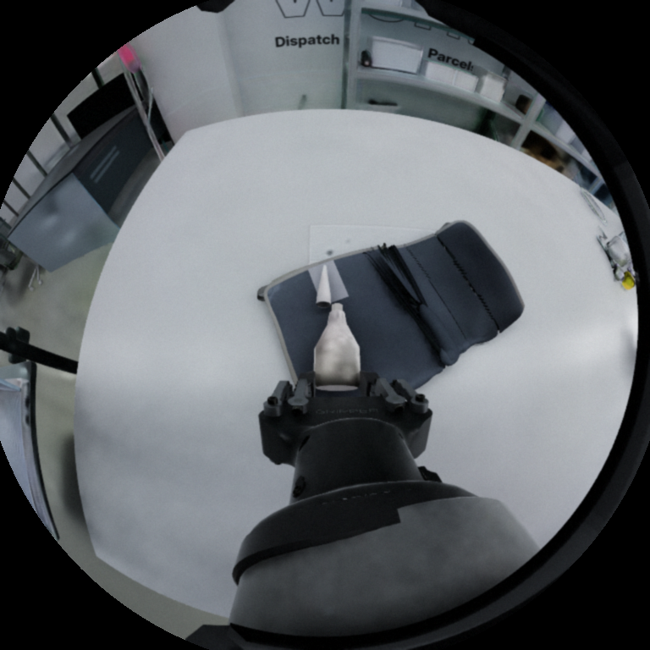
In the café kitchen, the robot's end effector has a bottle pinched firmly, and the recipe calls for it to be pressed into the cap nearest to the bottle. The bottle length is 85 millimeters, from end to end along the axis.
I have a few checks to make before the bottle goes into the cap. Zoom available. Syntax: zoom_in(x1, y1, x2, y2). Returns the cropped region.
zoom_in(300, 270, 400, 370)
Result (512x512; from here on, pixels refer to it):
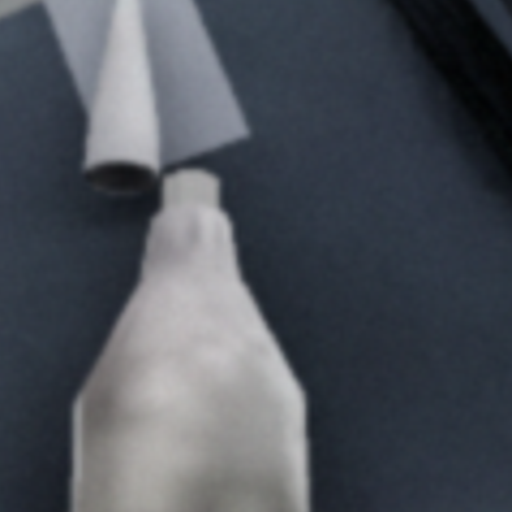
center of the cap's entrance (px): (121, 177)
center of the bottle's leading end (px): (190, 183)
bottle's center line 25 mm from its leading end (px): (190, 297)
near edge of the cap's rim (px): (120, 162)
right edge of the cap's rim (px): (153, 178)
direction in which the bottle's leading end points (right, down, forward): [0.02, -0.92, 0.39]
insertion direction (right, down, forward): [0.03, -0.92, 0.38]
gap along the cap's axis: 0.0032 m
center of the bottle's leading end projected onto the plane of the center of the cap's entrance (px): (190, 169)
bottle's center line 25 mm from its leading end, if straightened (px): (189, 297)
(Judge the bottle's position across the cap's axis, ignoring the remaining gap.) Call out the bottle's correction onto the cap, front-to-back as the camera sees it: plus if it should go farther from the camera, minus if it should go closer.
+4.2 mm
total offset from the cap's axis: 0.0149 m
